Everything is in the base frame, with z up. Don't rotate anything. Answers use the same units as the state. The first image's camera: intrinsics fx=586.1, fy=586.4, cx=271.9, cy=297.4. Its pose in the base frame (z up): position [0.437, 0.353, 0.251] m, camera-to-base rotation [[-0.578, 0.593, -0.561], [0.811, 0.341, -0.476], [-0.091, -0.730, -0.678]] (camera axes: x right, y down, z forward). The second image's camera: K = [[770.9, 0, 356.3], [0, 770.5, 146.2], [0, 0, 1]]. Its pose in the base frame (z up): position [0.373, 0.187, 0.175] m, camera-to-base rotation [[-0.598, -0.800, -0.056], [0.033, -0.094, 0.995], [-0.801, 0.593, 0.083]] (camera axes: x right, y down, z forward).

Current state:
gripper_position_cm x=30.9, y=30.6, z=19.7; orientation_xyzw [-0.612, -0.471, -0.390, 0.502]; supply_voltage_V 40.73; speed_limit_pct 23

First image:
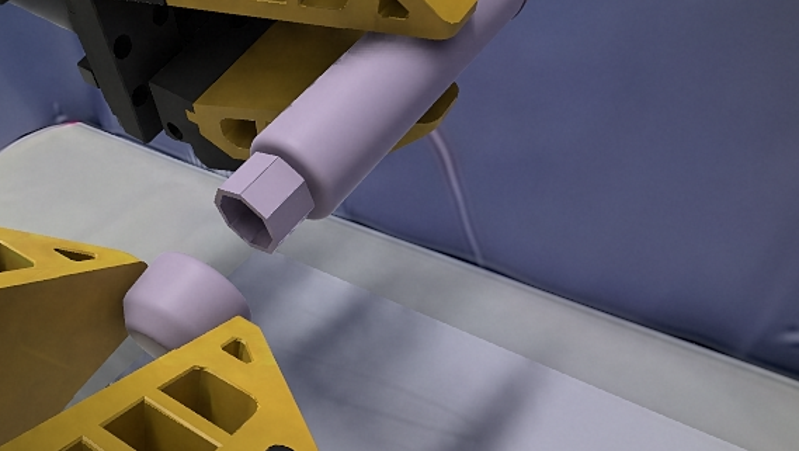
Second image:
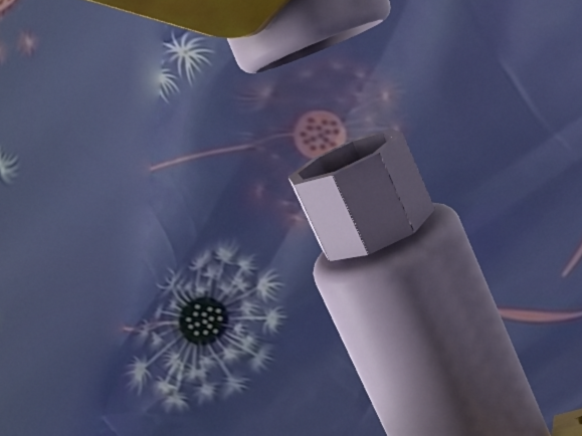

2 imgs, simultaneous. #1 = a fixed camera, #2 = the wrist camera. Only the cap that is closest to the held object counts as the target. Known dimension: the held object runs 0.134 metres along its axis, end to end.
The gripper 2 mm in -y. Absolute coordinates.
x=30.9, y=30.4, z=19.7
